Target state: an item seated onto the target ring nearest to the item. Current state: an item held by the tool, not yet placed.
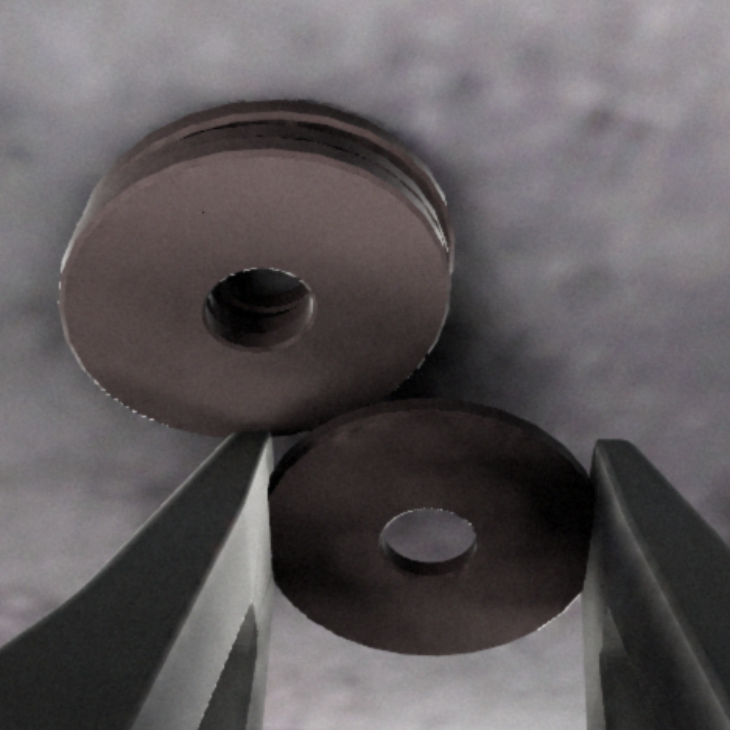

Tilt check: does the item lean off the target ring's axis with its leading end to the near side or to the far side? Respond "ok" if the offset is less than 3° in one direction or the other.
Far side

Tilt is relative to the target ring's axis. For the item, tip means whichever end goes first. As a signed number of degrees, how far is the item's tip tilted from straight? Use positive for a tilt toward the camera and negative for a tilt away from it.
-8°

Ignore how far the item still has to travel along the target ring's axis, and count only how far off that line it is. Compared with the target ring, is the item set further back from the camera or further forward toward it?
Further back
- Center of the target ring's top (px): [259, 311]
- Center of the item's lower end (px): [429, 527]
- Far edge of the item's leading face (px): [438, 640]
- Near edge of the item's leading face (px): [420, 394]
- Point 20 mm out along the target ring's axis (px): [278, 520]
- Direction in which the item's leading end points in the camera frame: [0.02, -0.62, 0.79]
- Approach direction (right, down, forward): [-0.15, -0.71, 0.69]
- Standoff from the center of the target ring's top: 5 mm
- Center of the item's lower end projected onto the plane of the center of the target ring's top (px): [422, 485]
